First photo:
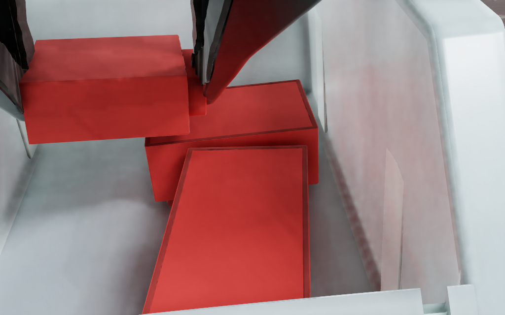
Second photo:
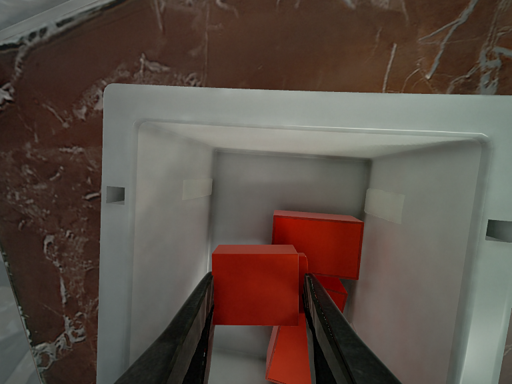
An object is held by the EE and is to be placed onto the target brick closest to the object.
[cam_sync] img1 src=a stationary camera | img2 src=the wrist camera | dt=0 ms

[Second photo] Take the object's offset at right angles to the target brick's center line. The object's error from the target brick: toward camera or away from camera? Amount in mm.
Away from camera, 9.1 mm.

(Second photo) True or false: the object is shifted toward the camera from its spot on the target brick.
False

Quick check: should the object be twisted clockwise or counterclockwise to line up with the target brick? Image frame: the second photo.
clockwise

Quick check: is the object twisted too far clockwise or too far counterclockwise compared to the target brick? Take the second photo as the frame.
counterclockwise

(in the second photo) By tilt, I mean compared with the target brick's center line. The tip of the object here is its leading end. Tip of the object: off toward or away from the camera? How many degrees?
Away, 3°

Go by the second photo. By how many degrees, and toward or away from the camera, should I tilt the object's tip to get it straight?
3 degrees, toward the camera.

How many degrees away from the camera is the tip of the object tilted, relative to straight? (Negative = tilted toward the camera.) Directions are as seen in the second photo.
3°

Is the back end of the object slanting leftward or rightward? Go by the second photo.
It slants rightward.

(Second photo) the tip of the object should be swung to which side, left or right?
right

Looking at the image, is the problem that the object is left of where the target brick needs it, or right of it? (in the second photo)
It's left of it.
